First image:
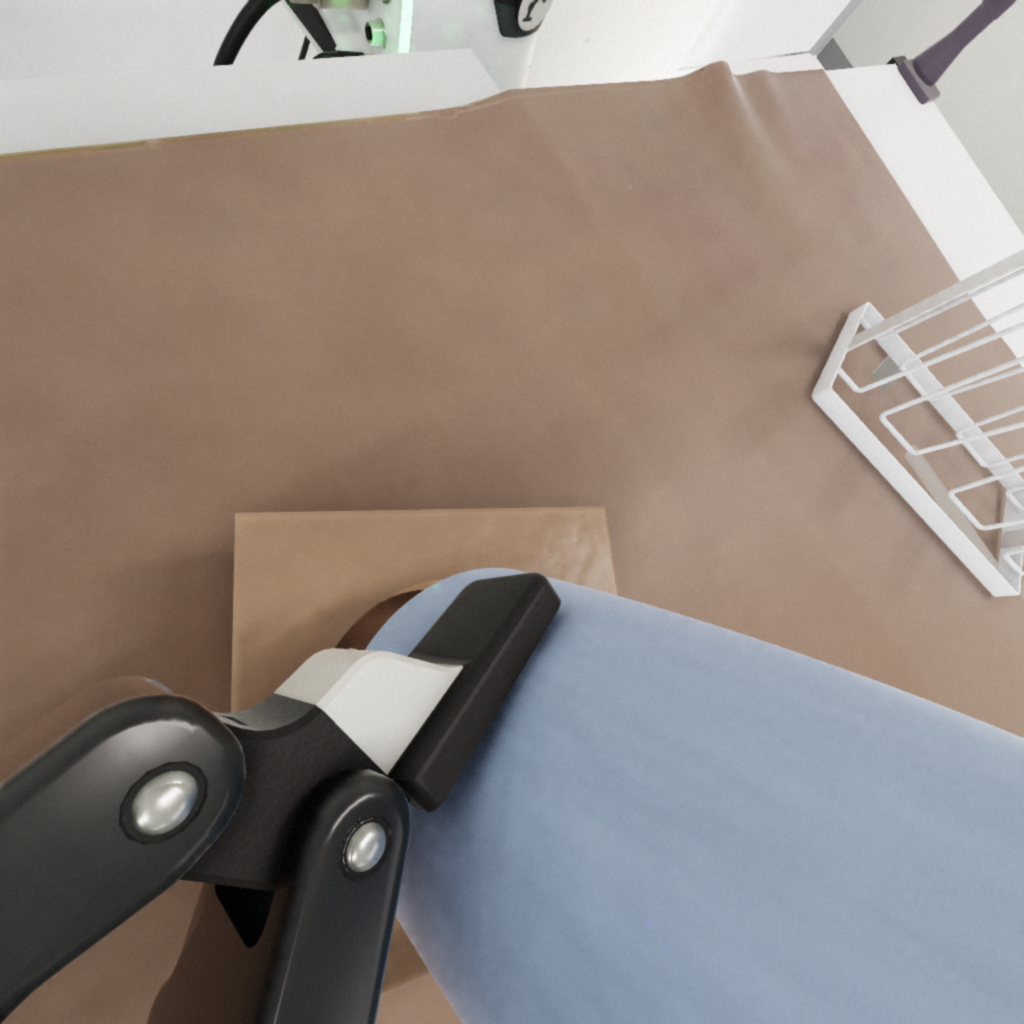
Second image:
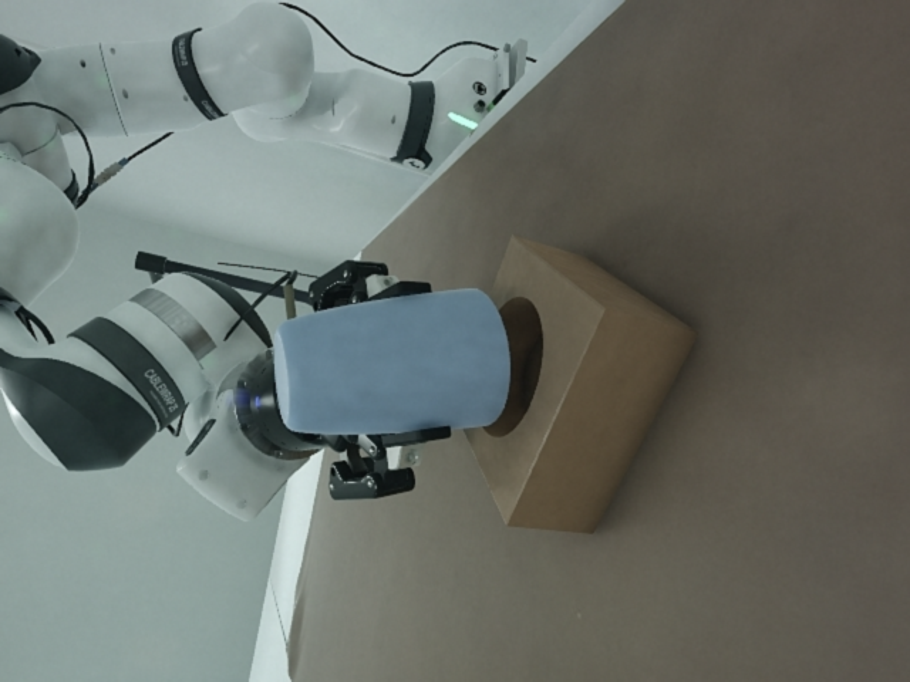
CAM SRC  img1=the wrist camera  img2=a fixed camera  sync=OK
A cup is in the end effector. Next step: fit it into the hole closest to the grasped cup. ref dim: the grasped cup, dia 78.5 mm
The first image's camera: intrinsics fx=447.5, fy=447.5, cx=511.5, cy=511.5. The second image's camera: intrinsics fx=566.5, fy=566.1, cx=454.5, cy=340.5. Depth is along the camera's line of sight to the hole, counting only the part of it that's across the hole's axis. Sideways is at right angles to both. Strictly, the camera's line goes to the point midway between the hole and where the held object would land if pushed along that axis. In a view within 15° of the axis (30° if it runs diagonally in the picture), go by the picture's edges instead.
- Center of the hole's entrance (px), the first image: [456, 717]
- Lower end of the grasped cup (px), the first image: [486, 715]
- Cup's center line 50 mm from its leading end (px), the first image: [631, 816]
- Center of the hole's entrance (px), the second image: [505, 366]
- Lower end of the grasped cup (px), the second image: [476, 357]
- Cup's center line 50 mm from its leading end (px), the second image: [393, 365]
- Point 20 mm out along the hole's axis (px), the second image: [474, 359]
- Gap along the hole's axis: 21.0 mm
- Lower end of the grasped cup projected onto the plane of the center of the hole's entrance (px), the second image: [508, 363]
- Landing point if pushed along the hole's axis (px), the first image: [464, 704]

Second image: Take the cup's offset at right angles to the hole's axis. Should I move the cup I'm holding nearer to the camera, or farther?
I should move it farther.

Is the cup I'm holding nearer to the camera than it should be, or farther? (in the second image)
It's nearer than it should be.

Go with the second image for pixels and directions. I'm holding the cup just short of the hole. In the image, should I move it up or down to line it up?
down

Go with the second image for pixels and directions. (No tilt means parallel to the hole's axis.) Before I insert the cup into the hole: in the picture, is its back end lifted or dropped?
Dropped

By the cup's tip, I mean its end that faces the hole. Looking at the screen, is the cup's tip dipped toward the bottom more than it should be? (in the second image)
No

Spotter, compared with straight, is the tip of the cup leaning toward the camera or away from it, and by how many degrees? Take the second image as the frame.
Away from the camera, 4.8°

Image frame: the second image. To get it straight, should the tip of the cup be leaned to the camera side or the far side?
Lean it 4.8° to the camera side.
